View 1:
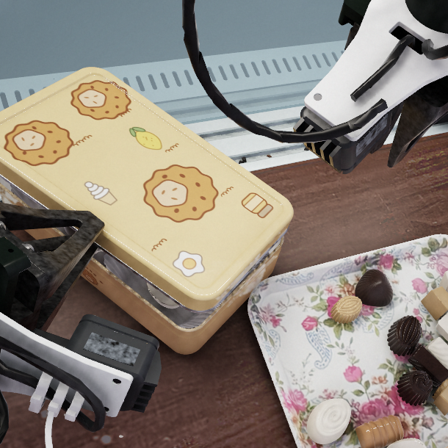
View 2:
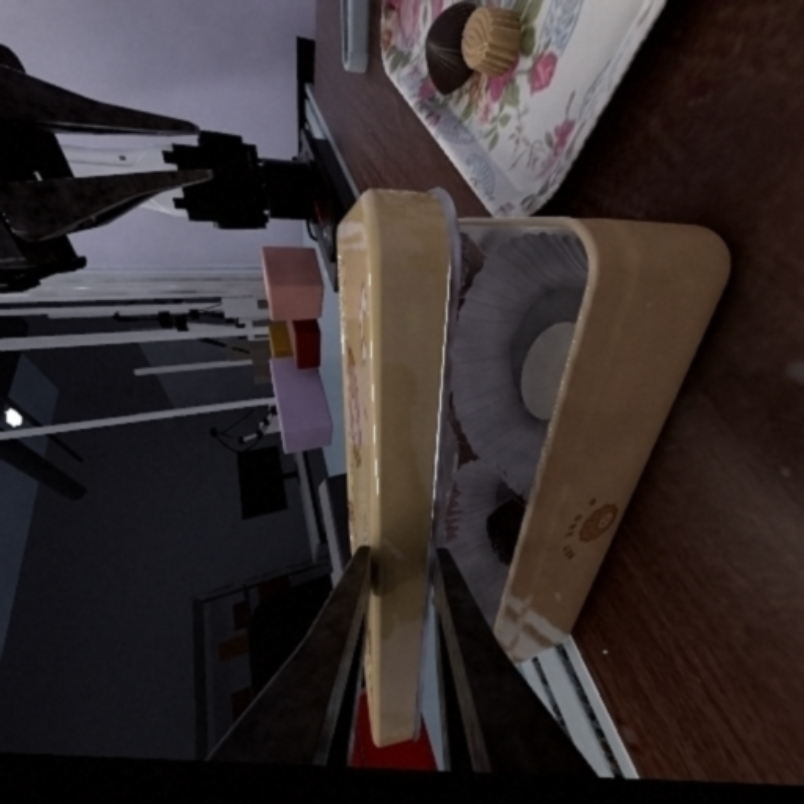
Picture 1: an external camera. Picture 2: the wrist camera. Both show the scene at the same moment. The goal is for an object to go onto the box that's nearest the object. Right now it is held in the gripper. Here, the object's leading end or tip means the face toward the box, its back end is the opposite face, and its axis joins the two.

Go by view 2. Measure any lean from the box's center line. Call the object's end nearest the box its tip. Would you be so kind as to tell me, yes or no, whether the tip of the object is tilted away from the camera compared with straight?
No
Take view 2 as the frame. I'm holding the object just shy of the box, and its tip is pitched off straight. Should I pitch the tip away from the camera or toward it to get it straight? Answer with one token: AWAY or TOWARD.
AWAY
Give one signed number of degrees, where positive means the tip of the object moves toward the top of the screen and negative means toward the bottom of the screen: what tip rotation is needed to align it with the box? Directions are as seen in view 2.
6
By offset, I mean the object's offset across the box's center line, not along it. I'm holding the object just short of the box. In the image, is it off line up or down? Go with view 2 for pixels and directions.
down
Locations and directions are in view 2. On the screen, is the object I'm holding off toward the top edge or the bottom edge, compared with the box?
bottom
